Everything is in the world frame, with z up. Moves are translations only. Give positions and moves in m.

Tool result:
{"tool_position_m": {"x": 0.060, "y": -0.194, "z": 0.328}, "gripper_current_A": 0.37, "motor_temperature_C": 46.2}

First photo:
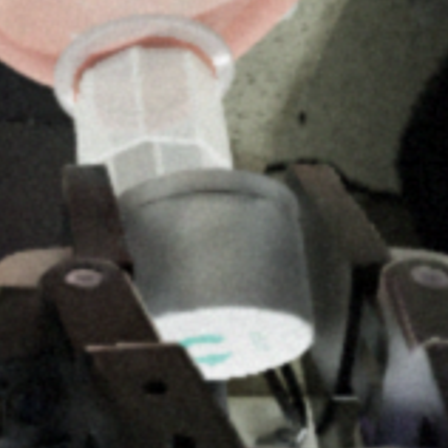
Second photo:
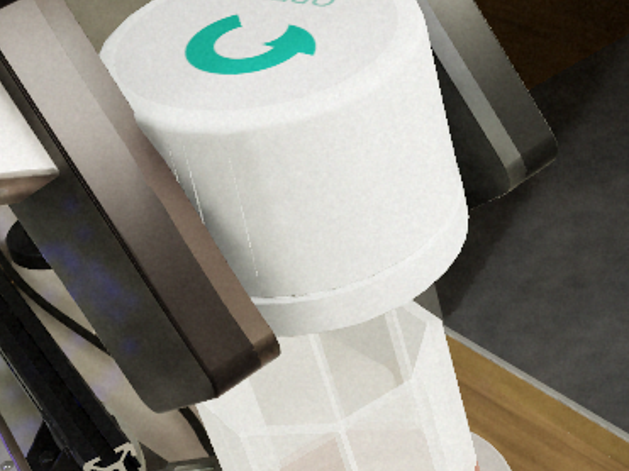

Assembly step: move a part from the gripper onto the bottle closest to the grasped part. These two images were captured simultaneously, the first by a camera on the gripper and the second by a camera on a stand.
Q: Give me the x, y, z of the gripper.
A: {"x": 0.060, "y": -0.194, "z": 0.328}
